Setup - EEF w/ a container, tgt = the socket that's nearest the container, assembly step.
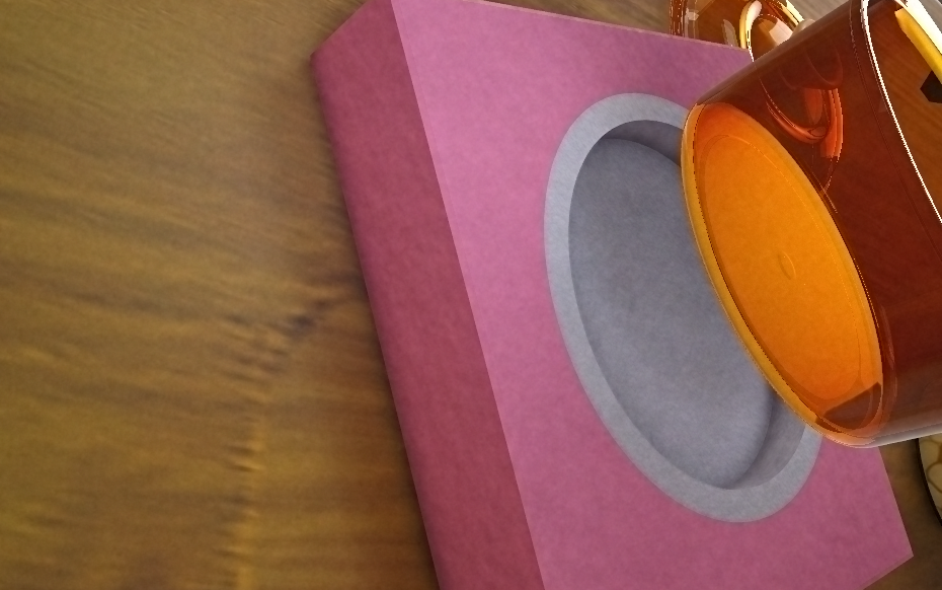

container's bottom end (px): [784, 266]
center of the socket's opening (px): [703, 296]
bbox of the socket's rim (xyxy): [569, 120, 811, 489]
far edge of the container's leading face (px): [840, 249]
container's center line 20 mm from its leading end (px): [878, 227]
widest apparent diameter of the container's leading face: 379 px
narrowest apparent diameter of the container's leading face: 136 px
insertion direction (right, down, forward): [-0.60, 0.27, 0.75]
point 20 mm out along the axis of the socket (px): [784, 269]
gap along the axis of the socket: 16.8 mm
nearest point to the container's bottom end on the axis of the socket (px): [770, 274]
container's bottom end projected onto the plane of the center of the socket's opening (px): [717, 289]
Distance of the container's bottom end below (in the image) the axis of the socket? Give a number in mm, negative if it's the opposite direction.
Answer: -0.6
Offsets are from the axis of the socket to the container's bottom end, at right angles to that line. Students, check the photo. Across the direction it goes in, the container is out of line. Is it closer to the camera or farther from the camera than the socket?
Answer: Farther
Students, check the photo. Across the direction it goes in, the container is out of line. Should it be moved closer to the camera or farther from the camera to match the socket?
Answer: Closer
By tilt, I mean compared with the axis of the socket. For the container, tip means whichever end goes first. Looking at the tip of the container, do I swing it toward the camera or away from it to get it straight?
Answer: Away
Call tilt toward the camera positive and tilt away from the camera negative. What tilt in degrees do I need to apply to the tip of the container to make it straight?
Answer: -8°
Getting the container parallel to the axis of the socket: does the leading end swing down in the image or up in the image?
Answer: up
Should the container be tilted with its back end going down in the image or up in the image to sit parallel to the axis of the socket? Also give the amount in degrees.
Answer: 4° down
